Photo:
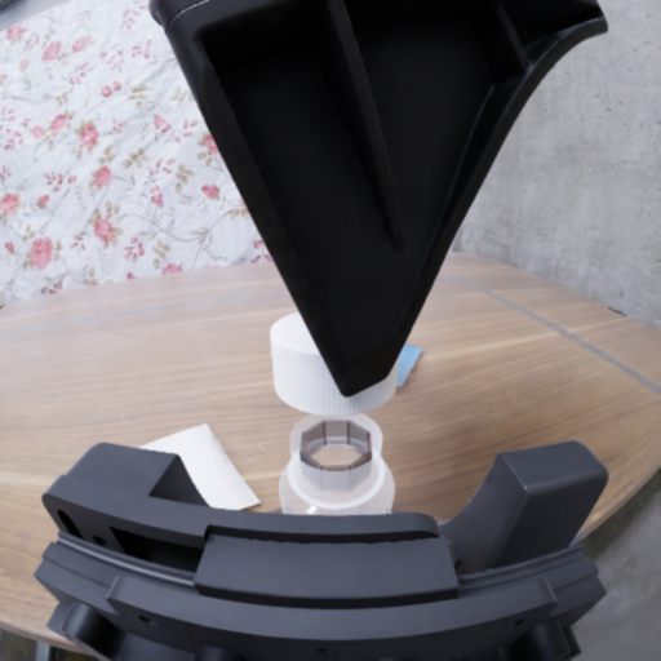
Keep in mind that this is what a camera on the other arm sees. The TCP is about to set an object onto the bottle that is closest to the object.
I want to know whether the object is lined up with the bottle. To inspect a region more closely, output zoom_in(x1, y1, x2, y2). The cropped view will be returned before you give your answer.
zoom_in(240, 310, 450, 520)
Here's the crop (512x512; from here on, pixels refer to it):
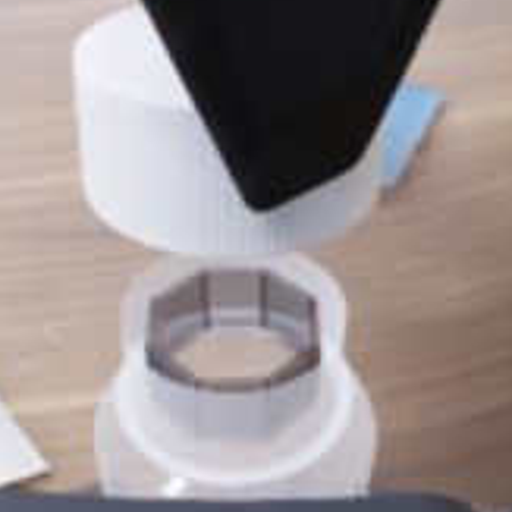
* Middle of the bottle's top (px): (233, 321)
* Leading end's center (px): (232, 173)
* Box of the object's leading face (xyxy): [83, 111, 380, 259]
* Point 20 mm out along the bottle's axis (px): (231, 208)
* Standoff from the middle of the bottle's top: 25.4 mm
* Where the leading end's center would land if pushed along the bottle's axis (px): (234, 321)
